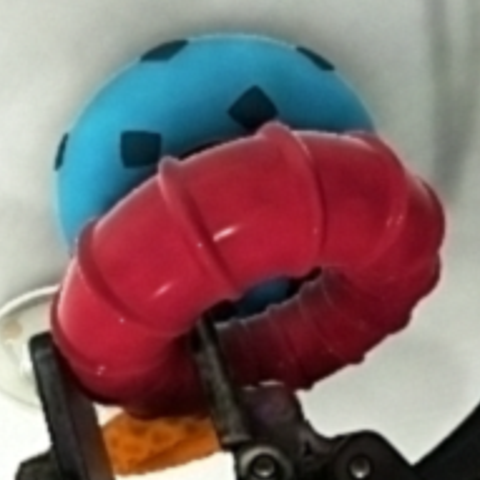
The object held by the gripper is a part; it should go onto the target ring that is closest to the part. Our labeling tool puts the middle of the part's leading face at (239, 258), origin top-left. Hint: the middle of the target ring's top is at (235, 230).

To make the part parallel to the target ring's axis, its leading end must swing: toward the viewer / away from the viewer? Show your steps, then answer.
Leading end at (239, 258)
20 mm back along its center line: (267, 324)
If it were straight, that would be at (257, 318)
The difference has a component of 9.8 px away from the viewer
At about 2.61 px/mm, that's 9.8 / 2.61 = 3.8 mm
Its tail end leans asin(3.8 / 20) = 11° that way, so its leading end points toward the viewer
=> away
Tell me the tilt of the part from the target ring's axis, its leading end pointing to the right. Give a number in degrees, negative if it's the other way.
-5
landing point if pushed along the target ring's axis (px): (230, 229)
